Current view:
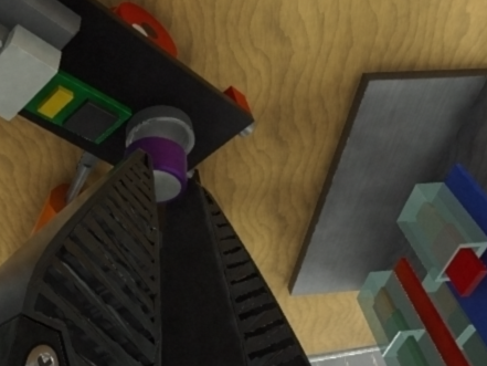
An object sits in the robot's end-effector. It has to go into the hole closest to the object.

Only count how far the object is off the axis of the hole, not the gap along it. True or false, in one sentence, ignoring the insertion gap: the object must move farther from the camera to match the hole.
True, it must move farther from the camera.

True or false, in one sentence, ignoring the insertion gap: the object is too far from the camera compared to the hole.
False, it is not too far from the camera.

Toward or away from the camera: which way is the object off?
Toward the camera

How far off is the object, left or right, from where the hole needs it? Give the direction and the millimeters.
2 mm left

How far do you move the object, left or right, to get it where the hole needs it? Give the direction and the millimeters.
2 mm right

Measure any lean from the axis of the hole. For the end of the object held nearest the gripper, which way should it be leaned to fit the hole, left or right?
right

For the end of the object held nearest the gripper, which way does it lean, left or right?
left

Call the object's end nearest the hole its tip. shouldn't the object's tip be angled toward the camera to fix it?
no
